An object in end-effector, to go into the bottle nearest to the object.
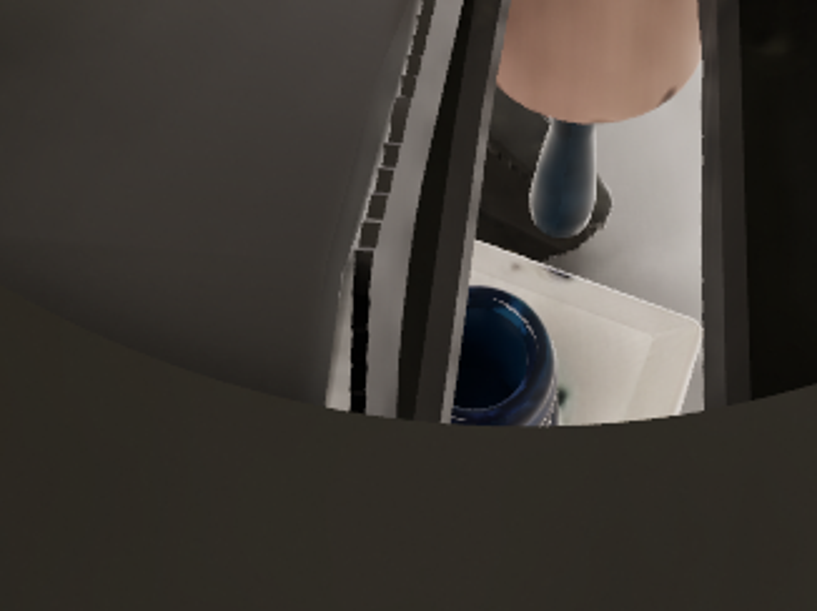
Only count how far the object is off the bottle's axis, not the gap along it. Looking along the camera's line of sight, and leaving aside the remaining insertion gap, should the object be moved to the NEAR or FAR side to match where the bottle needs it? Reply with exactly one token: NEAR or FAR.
NEAR
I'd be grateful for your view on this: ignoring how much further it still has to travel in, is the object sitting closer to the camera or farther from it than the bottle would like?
farther
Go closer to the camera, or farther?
Closer.
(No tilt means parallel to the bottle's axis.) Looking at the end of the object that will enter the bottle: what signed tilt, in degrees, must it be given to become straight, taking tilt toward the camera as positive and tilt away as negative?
-4°
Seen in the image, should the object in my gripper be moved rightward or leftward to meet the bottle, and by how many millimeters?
Leftward, 5 mm
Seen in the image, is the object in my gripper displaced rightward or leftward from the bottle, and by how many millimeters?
Rightward, 5 mm
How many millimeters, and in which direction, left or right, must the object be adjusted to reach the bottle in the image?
5 mm, left
